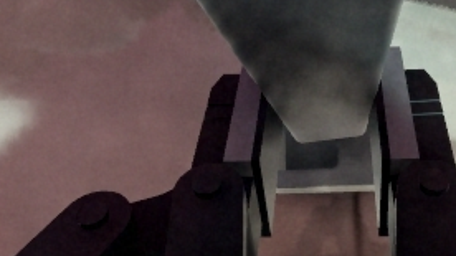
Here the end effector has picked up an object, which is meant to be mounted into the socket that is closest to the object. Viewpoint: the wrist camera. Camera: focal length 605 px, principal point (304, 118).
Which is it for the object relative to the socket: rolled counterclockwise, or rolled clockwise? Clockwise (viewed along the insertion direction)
Counterclockwise
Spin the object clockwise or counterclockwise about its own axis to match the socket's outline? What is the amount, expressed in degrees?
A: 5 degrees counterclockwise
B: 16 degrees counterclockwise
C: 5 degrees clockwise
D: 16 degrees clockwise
C
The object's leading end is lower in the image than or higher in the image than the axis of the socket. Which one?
Higher
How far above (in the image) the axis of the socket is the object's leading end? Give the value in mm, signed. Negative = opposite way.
7.7
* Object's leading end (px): (326, 104)
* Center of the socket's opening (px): (301, 134)
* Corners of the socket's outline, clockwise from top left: (266, 101), (336, 97), (338, 168), (267, 171)
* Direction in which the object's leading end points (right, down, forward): [0.06, 0.14, 0.99]
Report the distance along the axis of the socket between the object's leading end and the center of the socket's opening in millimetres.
Unclear when looking along the axis: about 0 to 14 mm. A side view would settle it.
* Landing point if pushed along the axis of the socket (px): (330, 109)
